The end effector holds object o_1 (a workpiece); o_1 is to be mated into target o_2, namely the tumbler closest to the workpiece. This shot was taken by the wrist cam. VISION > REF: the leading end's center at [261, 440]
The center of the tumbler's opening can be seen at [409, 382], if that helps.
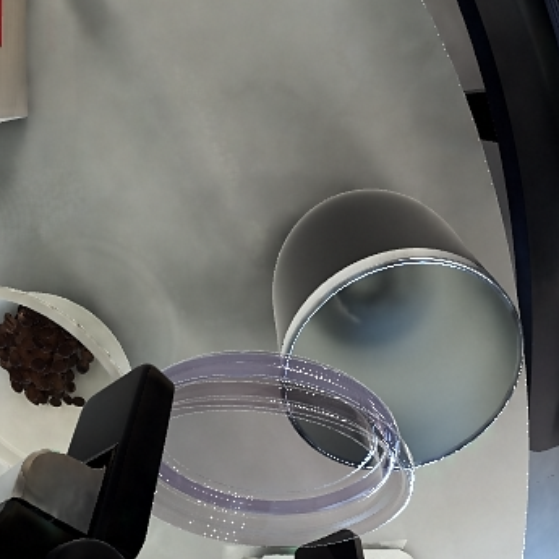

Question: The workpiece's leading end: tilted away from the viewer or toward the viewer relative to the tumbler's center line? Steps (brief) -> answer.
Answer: Leading end at [261, 440]
10 mm back along its center line: [257, 472]
If it were straight, that would be at [258, 467]
The difference has a component of 5.9 px away from the viewer
At about 2.73 px/mm, that's 5.9 / 2.73 = 2.2 mm
Its rear end leans asin(2.2 / 10) = 13° that way, so its leading end points toward the viewer
So: toward
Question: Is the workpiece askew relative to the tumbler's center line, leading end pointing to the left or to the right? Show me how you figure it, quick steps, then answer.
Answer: Leading end at [261, 440]
10 mm back along its center line: [257, 472]
If it were straight, that would be at [258, 467]
The difference has a component of 2.8 px to the left
At about 3.87 px/mm, that's 2.8 / 3.87 = 0.7 mm
Its rear end leans asin(0.7 / 10) = 4° that way, so its leading end points to the right
So: right
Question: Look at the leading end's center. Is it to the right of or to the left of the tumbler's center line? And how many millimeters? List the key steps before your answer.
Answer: Leading end at [261, 440], tumbler at [409, 382]
Gap along the axis ≈ 18.7 mm
Pushed straight in, it lands at [266, 398]
Its miss has a component of 145.3 px to the left
Scale that way ≈ 3.32 px/mm
Offset = 145.3 / 3.32 = 43.8 mm
So: 43.8 mm left
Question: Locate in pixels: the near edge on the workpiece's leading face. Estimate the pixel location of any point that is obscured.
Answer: [224, 349]
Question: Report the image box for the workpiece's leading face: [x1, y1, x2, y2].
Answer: [136, 349, 391, 496]
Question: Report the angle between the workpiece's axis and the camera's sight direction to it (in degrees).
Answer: 57
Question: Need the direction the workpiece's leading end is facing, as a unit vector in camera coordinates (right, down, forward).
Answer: [0.13, -0.65, 0.75]
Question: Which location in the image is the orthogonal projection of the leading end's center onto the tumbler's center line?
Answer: [423, 422]
